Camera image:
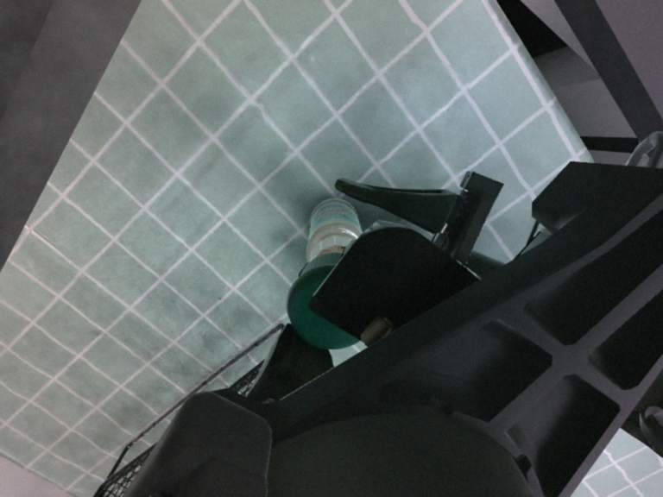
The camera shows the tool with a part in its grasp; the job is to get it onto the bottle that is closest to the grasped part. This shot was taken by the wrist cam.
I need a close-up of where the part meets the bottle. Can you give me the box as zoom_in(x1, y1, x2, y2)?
zoom_in(260, 190, 410, 340)
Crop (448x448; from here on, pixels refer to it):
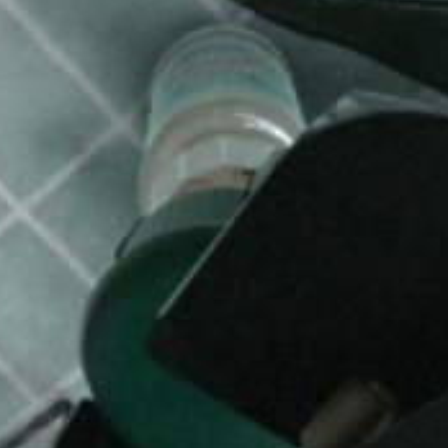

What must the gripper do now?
Tilt the part's tail end 4 deg right, pivoting on its leading end. Shift the part 2 mm right and 2 mm away from the camera. Then guide it straight on.
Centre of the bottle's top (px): (234, 243)
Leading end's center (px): (225, 288)
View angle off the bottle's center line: 24 deg
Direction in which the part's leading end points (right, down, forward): [0.05, -0.31, 0.95]
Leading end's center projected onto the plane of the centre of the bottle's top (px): (221, 234)
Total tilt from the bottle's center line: 4 deg
